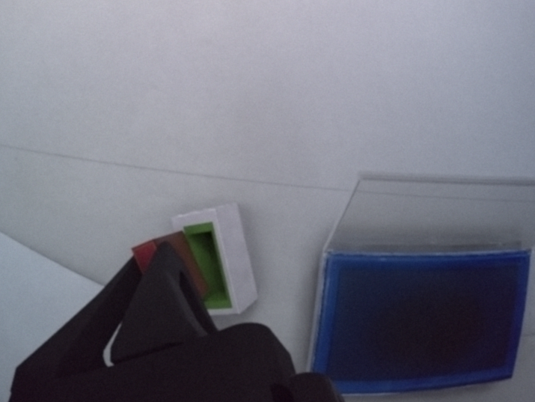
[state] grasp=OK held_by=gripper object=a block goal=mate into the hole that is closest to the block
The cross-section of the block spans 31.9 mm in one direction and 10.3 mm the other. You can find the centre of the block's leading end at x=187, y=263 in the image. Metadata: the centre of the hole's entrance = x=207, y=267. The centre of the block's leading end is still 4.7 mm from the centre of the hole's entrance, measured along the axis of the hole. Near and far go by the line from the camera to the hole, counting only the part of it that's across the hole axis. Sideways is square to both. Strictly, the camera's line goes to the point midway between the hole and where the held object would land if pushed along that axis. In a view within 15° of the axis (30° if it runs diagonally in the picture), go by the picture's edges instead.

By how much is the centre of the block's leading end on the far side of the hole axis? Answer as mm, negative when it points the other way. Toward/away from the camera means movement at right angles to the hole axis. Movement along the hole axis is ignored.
+6.3
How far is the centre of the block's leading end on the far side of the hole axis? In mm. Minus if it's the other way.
+6.3
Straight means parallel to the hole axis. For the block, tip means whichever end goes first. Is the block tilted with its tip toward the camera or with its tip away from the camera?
It's tilted 18° with its tip away from the camera.
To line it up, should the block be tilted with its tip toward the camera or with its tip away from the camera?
Tilt it 18° with its tip toward the camera.
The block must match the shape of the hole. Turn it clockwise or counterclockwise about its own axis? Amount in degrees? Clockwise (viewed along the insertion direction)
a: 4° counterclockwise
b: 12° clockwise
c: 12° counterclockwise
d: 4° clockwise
b
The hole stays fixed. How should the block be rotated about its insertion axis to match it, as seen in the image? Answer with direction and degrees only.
clockwise 12 degrees
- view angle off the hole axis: 34°
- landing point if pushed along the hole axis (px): x=192, y=261
